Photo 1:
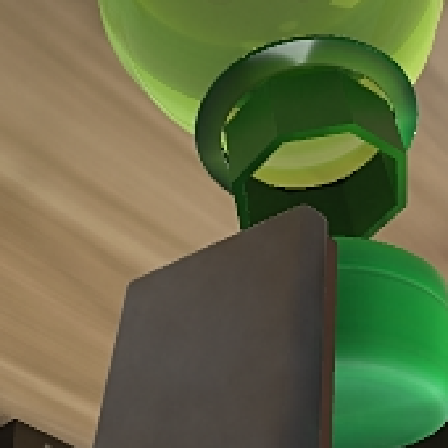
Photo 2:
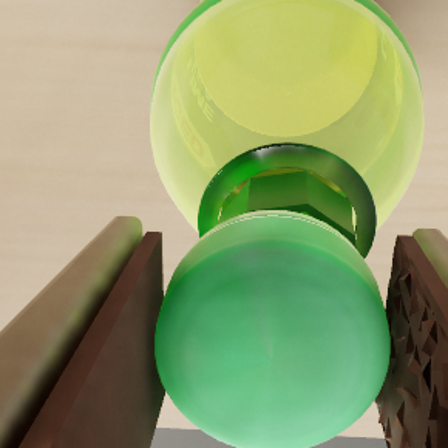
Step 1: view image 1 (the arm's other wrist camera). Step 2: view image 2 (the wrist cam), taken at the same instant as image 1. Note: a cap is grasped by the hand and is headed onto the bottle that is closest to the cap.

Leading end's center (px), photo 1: x=332, y=302
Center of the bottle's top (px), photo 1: x=322, y=194
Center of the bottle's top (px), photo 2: x=287, y=268
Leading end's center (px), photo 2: x=273, y=308
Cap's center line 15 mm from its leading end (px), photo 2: x=271, y=359
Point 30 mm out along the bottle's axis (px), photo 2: x=288, y=400
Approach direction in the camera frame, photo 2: [0.03, -0.59, 0.81]
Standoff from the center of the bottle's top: 15.1 mm
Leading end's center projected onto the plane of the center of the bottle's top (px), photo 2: x=274, y=251
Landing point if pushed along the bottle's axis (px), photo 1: x=313, y=216
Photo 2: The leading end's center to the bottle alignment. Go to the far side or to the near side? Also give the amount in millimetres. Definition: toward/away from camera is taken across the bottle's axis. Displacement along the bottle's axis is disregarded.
Far side, 3.4 mm
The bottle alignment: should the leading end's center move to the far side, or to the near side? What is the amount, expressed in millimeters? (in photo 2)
Far side, 3.4 mm
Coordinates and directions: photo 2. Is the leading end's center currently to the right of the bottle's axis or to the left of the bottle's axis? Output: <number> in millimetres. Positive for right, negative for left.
-2.1
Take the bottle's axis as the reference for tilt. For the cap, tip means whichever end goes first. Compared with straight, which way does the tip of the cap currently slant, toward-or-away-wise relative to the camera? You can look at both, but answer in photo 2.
Away from the camera
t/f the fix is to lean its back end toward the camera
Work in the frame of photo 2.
false
